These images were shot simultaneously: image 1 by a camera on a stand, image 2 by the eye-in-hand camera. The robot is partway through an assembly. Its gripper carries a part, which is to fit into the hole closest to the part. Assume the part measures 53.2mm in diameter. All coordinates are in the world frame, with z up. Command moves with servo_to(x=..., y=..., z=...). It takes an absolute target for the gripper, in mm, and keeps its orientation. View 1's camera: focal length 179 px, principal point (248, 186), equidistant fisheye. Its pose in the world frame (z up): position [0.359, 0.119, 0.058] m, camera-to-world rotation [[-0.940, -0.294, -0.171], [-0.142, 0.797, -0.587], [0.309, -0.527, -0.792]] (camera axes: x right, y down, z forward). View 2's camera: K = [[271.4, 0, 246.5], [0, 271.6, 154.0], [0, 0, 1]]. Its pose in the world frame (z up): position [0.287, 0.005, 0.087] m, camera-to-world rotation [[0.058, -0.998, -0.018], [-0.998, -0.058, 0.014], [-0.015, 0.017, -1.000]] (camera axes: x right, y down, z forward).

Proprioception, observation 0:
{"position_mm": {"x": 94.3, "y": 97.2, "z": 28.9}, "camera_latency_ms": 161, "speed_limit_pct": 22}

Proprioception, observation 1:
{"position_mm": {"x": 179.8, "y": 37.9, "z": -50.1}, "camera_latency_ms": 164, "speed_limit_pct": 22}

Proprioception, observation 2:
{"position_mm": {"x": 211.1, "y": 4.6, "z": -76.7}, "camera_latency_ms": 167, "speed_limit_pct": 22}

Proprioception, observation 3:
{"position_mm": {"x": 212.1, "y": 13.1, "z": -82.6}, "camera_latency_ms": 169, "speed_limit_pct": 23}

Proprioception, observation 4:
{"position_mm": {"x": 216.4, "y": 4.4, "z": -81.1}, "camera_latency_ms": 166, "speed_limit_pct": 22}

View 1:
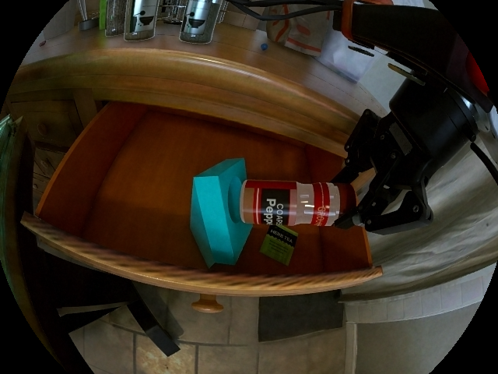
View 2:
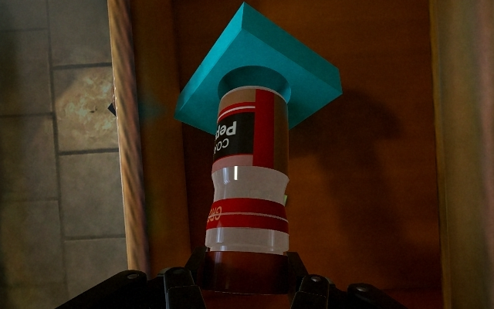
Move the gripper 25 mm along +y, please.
servo_to(x=216.4, y=29.4, z=-81.1)

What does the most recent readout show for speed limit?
22%
